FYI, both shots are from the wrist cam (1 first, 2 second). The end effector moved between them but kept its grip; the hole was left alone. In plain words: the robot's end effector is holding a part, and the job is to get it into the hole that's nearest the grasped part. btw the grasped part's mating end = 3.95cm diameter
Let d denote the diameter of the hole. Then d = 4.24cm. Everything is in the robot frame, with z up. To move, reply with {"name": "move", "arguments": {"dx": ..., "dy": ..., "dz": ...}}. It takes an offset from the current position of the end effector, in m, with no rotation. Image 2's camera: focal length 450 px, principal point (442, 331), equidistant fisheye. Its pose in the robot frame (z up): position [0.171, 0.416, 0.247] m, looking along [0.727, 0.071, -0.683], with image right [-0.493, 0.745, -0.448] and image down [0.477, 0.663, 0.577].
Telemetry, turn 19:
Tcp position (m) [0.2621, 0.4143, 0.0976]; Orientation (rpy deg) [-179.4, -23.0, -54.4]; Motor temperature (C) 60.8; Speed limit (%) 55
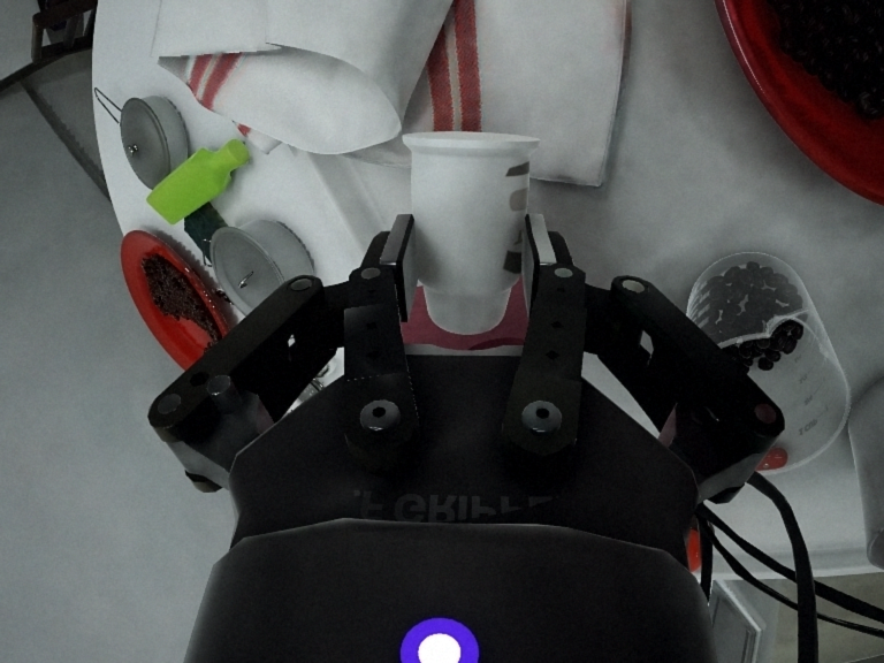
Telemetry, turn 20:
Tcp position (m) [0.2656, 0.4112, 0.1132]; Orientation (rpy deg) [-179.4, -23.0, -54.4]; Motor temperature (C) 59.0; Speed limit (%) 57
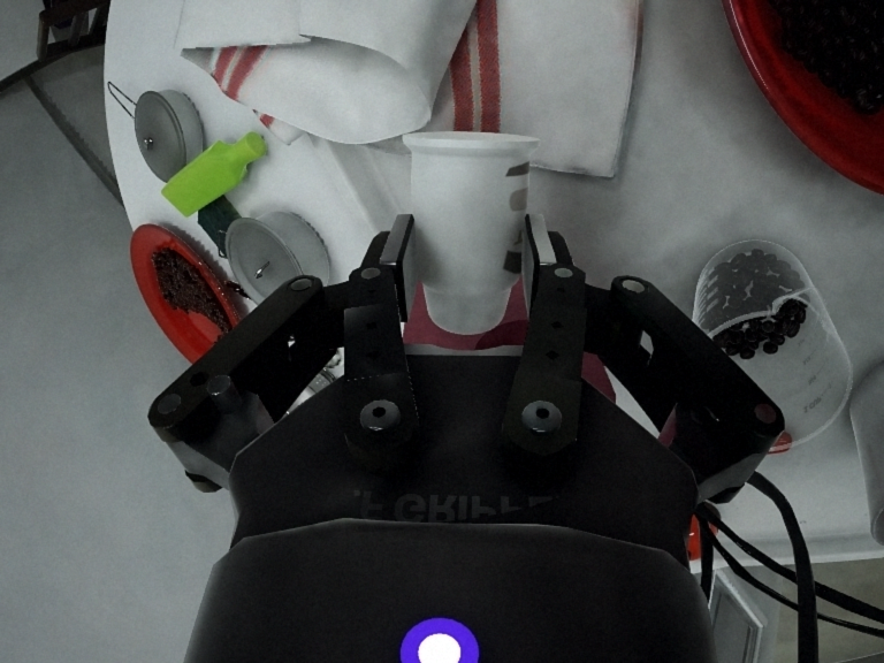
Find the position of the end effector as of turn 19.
[0.2621, 0.4143, 0.0976]
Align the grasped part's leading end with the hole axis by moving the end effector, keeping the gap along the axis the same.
{"name": "move", "arguments": {"dx": -0.0089, "dy": 0.0079, "dz": -0.0208}}
